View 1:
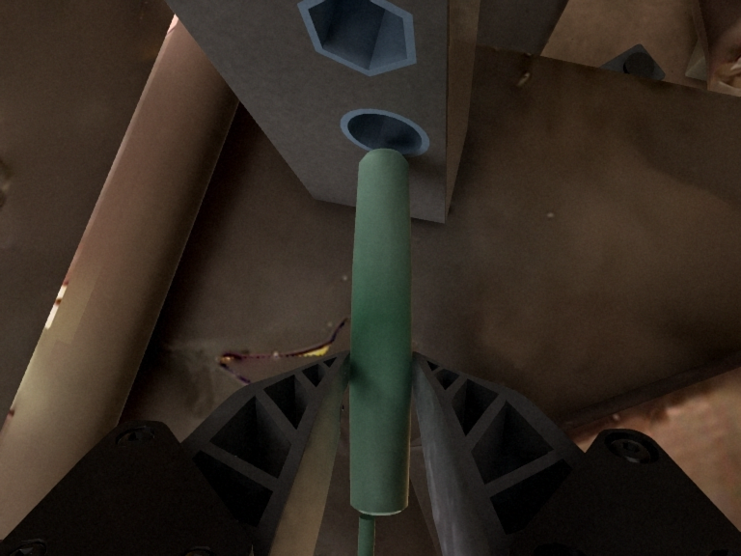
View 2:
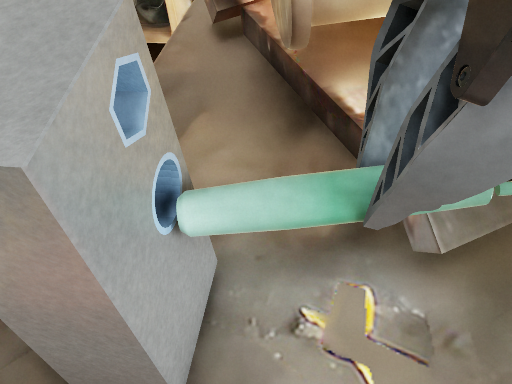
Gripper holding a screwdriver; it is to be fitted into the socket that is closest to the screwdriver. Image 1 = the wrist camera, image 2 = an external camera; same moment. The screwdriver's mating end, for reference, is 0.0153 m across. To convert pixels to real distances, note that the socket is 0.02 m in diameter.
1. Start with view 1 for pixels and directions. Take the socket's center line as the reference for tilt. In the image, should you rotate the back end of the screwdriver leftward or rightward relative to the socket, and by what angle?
Leftward, 13°
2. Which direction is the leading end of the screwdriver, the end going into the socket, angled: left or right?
left
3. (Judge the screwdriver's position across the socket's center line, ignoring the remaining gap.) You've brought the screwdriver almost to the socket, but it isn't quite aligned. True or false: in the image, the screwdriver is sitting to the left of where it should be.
False
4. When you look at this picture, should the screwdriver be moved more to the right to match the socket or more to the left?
left
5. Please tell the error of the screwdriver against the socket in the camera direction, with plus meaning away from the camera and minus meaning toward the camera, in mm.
+8.8 mm
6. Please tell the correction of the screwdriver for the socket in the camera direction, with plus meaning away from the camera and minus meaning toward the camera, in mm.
-8.8 mm
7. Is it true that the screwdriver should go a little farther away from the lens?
No
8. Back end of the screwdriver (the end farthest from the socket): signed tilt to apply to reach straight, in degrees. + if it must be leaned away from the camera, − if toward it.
2°
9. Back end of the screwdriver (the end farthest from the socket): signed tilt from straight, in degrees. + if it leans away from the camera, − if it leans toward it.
-2°
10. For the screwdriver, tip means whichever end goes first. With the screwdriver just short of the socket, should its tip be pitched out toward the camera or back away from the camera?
Out toward the camera
